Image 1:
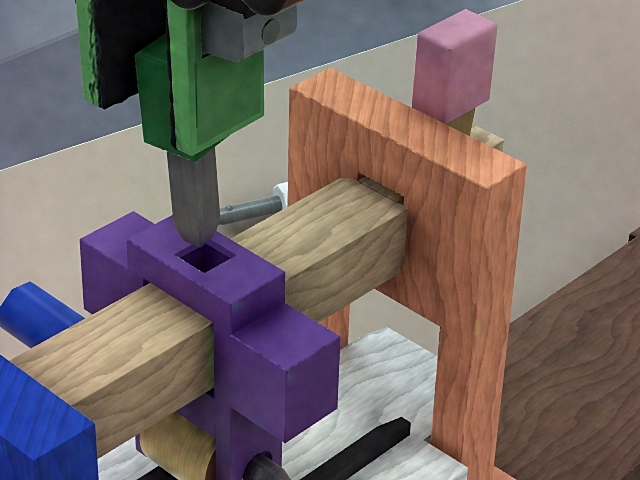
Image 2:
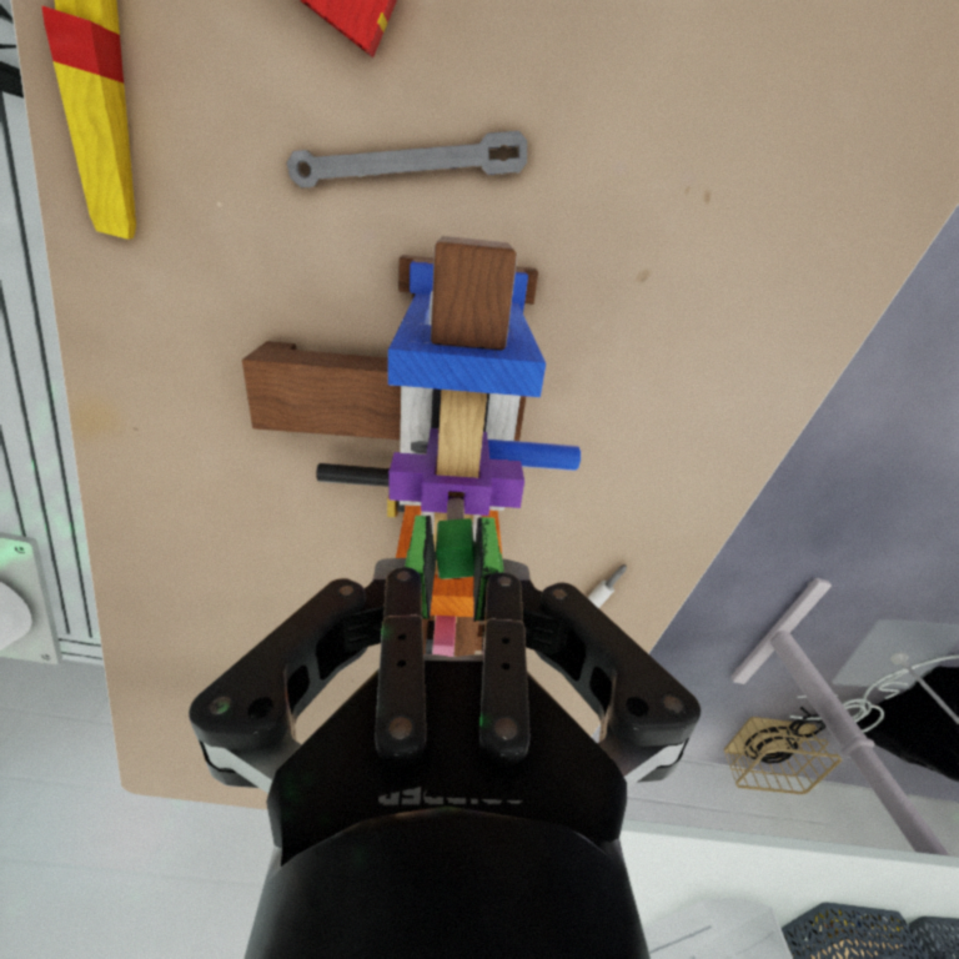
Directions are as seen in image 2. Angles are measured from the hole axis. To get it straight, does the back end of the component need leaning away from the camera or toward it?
Away from the camera

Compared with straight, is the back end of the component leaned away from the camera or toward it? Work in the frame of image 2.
Toward the camera

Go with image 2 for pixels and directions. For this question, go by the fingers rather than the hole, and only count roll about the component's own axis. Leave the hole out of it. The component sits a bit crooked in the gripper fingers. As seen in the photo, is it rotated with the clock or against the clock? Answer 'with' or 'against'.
against

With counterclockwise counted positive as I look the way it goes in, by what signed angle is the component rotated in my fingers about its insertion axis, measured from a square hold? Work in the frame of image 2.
7°

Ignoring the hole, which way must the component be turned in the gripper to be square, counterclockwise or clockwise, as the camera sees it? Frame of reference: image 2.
It must be turned clockwise in the gripper.

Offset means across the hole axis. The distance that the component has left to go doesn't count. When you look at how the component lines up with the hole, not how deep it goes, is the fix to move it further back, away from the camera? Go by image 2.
Yes

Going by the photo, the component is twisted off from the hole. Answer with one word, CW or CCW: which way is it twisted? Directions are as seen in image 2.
CCW

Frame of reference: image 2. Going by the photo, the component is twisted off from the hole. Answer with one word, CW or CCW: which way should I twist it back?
CW

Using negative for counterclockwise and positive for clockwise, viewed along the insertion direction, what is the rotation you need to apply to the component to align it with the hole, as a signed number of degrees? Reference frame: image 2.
+9°
